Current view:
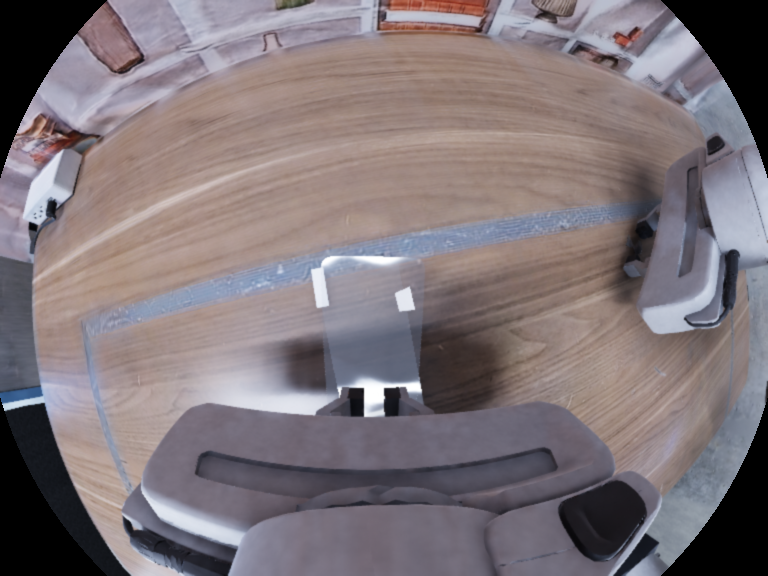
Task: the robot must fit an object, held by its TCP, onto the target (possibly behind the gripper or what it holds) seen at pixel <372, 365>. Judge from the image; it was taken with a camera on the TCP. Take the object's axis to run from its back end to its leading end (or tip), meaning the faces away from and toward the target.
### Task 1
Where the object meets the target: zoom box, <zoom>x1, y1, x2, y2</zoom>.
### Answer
<zoom>190, 190, 530, 530</zoom>
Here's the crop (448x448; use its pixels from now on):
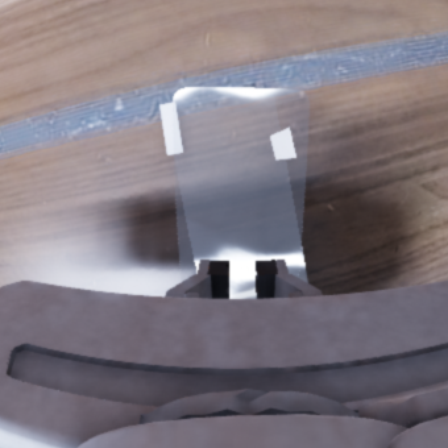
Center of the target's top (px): (240, 230)
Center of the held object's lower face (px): (239, 246)
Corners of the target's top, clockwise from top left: (159, 104), (272, 84), (318, 339), (211, 358)
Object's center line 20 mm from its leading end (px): (239, 267)
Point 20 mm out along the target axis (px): (240, 238)
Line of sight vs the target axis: 11 deg
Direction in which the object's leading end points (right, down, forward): [-0.04, -0.18, 0.98]
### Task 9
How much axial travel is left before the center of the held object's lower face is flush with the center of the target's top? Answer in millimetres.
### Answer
Can't tell exactly when looking along the axis: probably 7 to 28 mm. A side view would settle it.
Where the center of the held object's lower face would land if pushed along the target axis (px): (239, 237)
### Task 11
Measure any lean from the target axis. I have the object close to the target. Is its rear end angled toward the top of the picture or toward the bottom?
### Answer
Bottom
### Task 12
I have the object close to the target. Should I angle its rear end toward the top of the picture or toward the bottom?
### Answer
Top
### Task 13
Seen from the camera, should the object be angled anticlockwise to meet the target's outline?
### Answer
Yes
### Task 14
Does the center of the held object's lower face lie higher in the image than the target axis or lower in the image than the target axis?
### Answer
Lower
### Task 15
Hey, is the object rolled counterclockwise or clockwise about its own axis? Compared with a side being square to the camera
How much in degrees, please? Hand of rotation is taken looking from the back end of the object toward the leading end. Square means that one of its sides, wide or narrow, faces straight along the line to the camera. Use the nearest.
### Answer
1 deg clockwise
